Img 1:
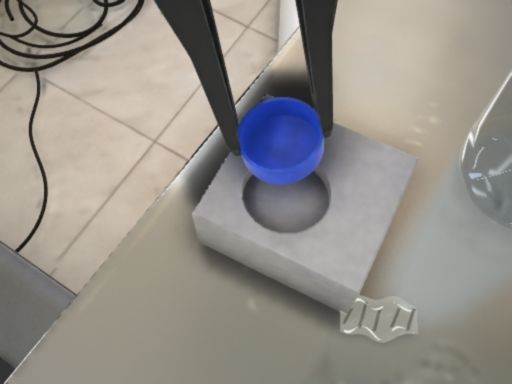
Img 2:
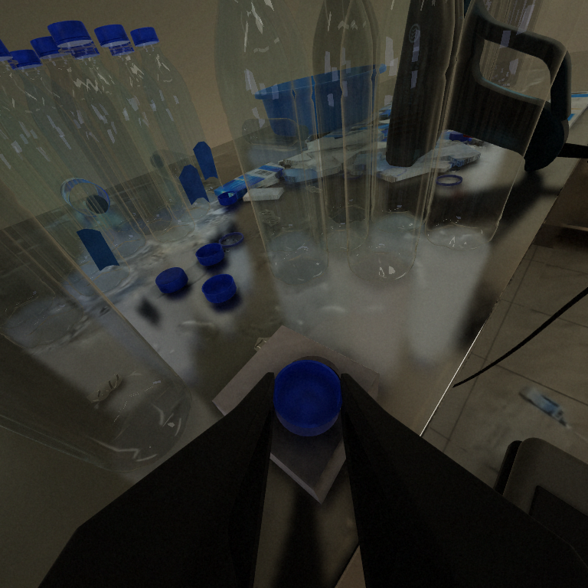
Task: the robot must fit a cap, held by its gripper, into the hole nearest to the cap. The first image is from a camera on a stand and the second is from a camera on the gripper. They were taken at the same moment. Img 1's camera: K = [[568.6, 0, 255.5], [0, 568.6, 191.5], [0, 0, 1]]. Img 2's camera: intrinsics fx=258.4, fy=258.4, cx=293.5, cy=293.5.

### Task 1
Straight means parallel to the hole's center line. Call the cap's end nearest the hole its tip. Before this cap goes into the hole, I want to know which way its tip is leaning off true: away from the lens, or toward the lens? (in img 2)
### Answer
Away from the lens
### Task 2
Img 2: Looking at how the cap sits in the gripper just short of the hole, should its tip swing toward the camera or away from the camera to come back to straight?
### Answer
Its tip should swing 2° toward the camera.
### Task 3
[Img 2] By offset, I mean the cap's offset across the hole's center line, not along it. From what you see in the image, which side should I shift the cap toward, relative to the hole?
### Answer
The right
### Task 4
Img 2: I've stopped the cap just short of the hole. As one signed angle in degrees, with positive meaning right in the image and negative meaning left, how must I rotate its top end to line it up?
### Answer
-8°
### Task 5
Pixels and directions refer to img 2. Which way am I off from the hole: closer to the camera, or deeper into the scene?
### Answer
Closer to the camera.
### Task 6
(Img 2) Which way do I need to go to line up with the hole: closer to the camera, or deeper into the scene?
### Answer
Deeper into the scene.
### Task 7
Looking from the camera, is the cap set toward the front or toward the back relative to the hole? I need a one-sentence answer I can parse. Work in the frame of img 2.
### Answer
It is set toward the front.
